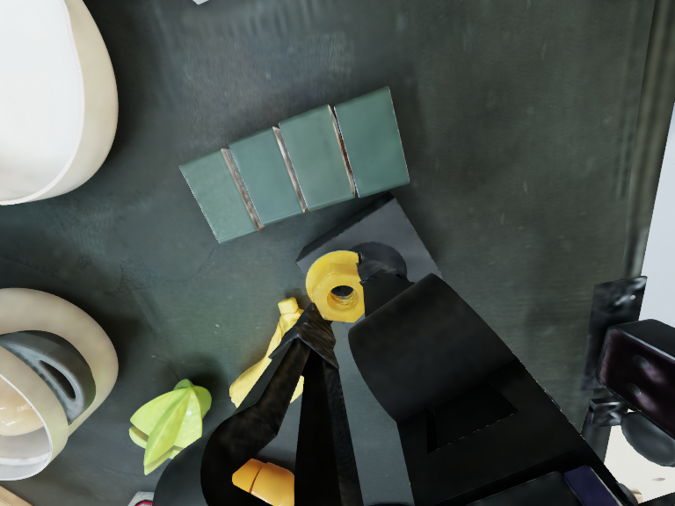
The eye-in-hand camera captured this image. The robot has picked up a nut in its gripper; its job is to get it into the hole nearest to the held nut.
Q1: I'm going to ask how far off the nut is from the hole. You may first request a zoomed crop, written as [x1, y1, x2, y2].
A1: [270, 190, 470, 390]
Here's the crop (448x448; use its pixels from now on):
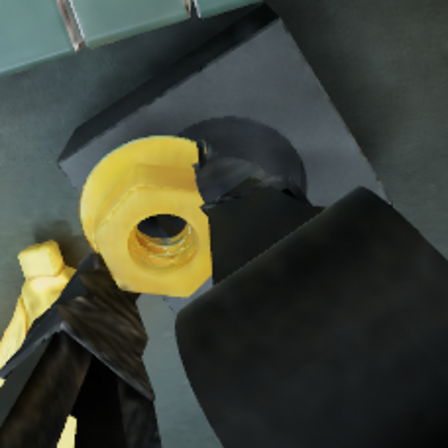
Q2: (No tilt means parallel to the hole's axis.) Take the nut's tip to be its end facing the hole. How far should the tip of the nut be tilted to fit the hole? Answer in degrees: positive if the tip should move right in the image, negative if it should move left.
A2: +4°
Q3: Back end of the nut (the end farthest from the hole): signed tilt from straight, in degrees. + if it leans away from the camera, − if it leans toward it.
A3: 4°
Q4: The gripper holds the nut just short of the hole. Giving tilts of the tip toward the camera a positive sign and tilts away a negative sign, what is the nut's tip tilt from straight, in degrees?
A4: +4°
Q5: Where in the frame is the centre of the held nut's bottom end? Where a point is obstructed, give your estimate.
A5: x=161, y=211
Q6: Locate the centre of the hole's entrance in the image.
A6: x=227, y=191
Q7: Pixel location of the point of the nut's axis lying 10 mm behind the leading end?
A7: x=163, y=237
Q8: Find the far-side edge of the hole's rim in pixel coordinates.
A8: x=227, y=259
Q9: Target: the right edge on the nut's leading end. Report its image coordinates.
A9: x=243, y=207
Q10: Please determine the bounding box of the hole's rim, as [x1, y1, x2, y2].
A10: [149, 116, 307, 259]
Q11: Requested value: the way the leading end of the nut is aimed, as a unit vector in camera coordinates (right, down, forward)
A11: [-0.01, -0.40, 0.92]
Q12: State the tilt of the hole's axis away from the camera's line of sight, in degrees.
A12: 25
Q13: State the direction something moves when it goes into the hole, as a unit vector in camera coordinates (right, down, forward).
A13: [0.06, -0.35, 0.94]
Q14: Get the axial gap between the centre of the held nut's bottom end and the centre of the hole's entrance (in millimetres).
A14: 12.5
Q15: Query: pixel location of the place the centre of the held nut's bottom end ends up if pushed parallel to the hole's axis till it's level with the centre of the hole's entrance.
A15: x=164, y=186
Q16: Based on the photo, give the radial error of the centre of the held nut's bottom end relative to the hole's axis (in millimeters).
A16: 14.6
